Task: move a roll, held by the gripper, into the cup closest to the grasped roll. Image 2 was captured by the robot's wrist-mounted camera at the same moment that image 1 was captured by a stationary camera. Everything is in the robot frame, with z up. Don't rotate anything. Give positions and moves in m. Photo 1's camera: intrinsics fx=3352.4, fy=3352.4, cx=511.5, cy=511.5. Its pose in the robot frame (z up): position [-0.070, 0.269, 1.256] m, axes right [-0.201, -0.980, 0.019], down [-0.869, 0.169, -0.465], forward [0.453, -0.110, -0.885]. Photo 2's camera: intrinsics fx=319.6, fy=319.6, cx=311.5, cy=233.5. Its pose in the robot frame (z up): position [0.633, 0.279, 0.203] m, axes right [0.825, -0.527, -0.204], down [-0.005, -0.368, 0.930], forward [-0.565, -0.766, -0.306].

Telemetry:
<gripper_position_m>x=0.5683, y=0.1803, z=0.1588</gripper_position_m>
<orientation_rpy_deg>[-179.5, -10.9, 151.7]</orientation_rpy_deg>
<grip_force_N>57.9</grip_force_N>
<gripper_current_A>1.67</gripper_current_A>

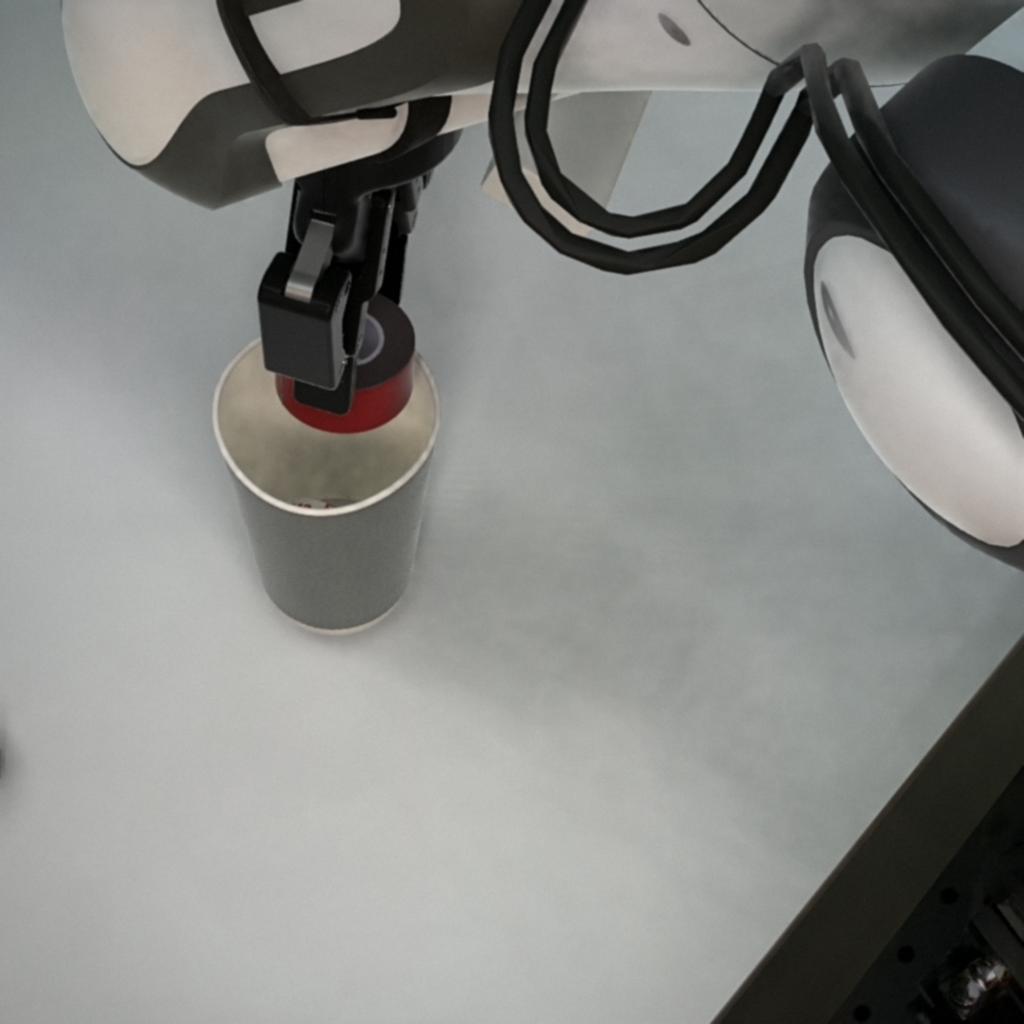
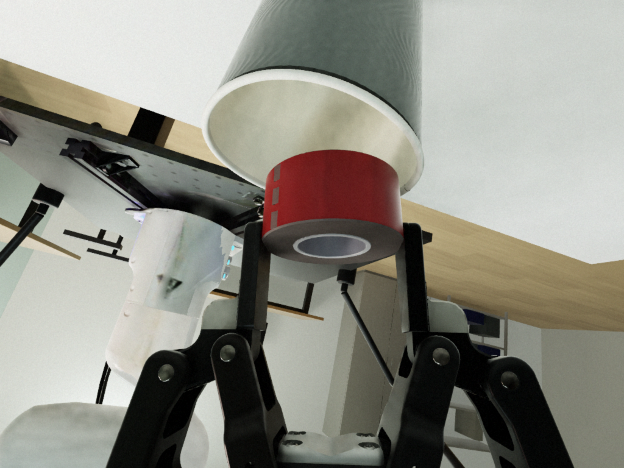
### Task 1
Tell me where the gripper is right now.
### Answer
x=0.5683, y=0.1803, z=0.1588
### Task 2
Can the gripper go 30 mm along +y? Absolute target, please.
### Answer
x=0.5683, y=0.2103, z=0.1588
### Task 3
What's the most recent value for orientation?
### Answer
[-179.5, -10.9, 151.7]
